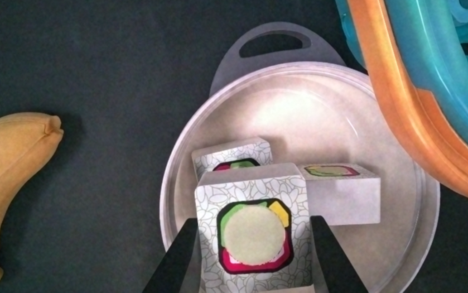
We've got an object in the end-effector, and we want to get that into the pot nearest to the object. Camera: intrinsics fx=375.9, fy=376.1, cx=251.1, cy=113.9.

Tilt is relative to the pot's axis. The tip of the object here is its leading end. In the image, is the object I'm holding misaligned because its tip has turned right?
Yes
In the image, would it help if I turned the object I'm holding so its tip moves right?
No
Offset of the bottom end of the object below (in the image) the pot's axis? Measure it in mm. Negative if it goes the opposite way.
1.0
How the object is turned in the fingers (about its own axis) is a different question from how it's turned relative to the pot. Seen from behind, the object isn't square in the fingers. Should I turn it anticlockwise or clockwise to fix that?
clockwise
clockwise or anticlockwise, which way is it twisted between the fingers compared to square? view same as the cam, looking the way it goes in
anticlockwise
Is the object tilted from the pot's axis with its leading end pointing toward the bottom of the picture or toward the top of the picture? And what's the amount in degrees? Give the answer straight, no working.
1° down
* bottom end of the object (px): [253, 214]
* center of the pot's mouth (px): [307, 206]
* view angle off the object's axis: 19°
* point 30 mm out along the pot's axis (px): [333, 237]
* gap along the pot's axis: 3.2 mm
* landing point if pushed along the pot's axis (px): [252, 211]
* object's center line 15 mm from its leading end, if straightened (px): [259, 229]
